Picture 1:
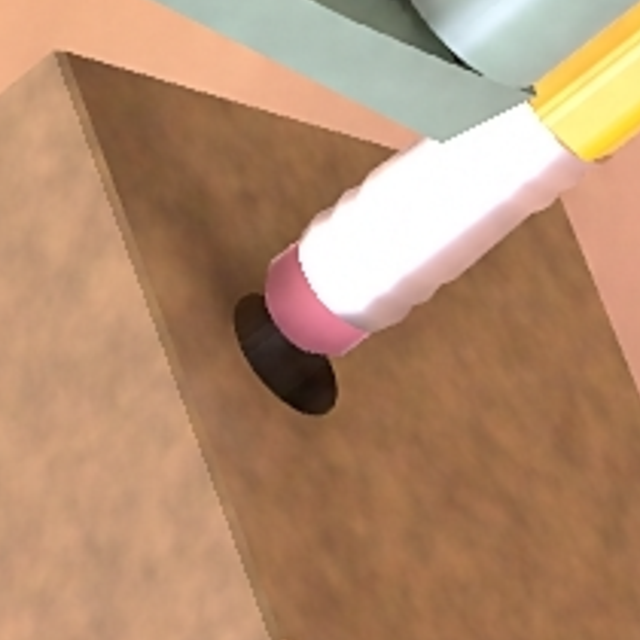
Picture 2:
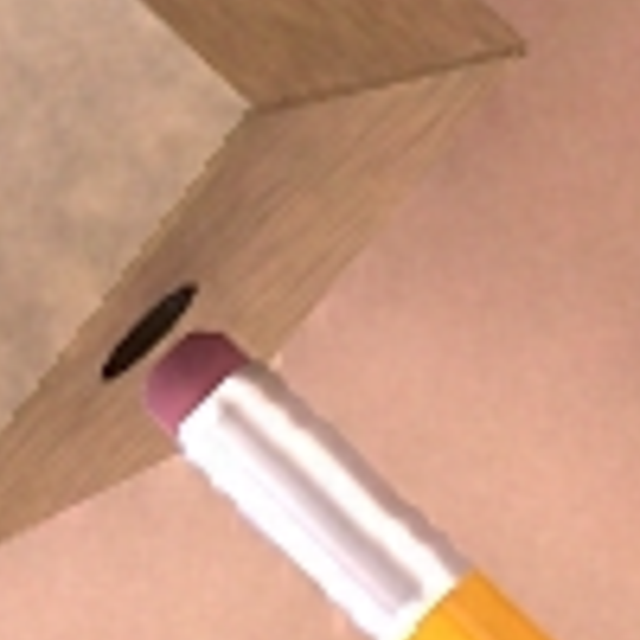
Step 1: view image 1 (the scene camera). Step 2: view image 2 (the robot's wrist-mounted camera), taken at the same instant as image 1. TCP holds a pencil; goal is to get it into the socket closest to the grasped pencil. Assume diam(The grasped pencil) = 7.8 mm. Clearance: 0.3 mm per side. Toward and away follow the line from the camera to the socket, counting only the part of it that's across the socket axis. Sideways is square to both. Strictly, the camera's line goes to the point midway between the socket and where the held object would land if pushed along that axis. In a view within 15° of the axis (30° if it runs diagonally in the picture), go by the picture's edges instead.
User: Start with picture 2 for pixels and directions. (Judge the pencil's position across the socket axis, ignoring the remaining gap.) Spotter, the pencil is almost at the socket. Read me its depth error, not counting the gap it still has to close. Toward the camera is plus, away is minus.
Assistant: +1.7 mm

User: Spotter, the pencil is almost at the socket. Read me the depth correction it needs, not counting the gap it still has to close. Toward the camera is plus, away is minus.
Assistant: -1.7 mm
